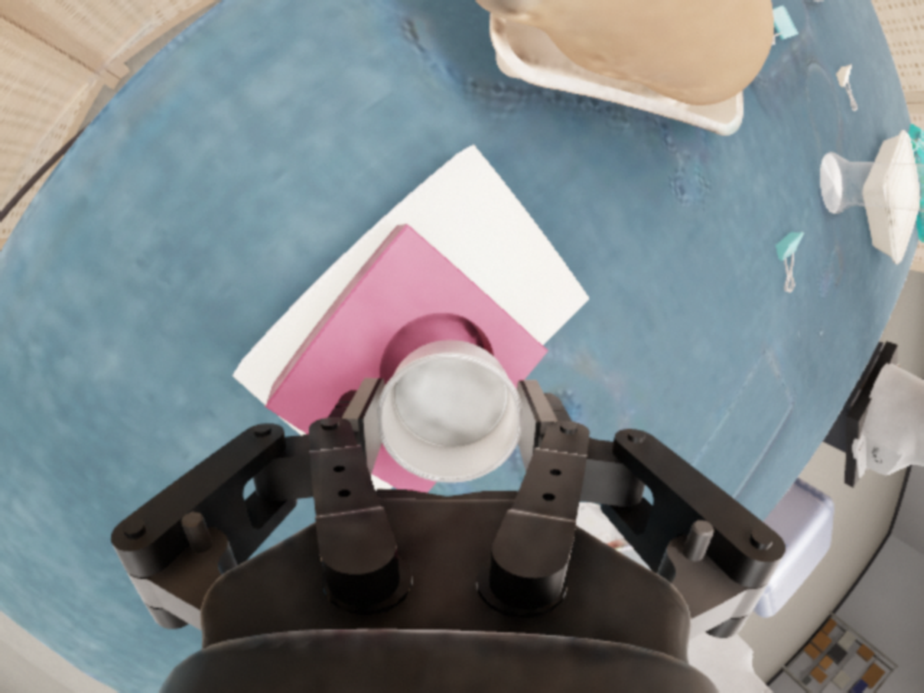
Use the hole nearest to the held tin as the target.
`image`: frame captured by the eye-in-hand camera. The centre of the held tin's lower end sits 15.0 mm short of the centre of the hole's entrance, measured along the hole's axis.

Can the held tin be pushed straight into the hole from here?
Not yet. Swing the held tin's tail end 15.7 deg to the right and 2.7 deg toward the top of the picture, pivoting on its leading end. Shift the held tin 0.7 mm to the left and 5.4 mm toward the top of the picture. Then slide it straight in.

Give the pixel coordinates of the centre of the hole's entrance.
(438, 371)

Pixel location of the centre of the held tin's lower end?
(450, 396)

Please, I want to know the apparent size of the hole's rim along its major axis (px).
118 px

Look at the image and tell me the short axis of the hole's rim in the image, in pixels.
109 px

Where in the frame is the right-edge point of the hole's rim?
(494, 366)

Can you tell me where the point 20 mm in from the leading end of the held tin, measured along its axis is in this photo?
(449, 421)

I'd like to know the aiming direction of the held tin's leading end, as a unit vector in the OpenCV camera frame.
[-0.02, -0.32, 0.95]

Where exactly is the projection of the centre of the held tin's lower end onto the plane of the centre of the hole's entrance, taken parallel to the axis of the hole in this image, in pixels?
(440, 383)

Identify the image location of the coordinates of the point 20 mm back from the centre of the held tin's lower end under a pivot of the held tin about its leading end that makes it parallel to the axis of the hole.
(465, 418)
